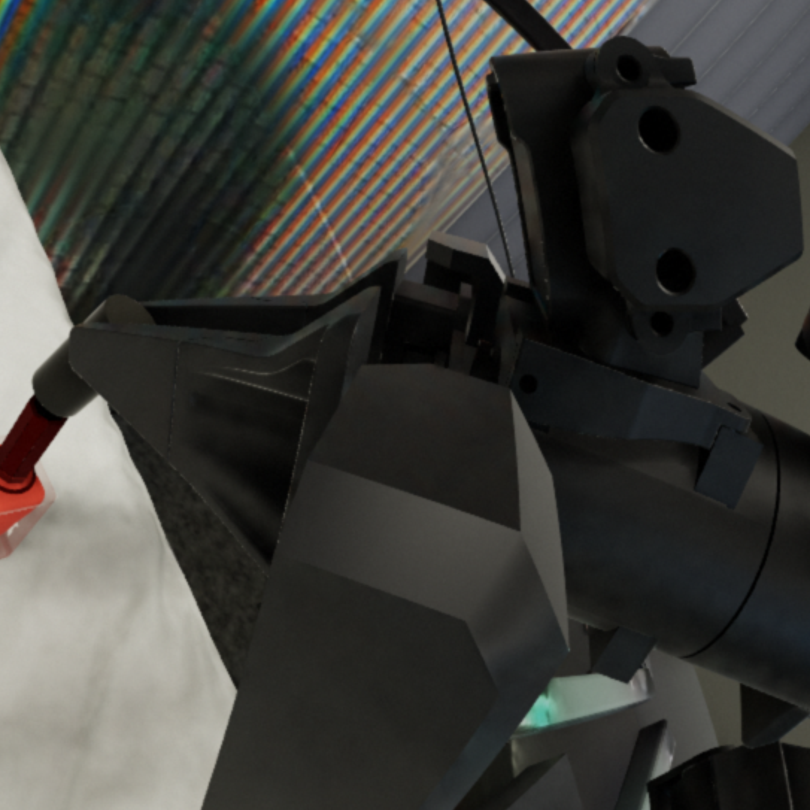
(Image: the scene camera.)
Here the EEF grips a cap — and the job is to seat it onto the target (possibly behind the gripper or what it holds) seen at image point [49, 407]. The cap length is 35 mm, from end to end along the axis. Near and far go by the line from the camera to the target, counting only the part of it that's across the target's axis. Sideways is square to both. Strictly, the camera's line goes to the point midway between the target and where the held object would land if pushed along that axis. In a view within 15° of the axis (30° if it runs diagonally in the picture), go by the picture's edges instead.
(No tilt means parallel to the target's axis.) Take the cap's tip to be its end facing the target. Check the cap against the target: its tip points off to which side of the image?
Left
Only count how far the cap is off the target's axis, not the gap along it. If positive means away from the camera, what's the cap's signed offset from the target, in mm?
+3 mm
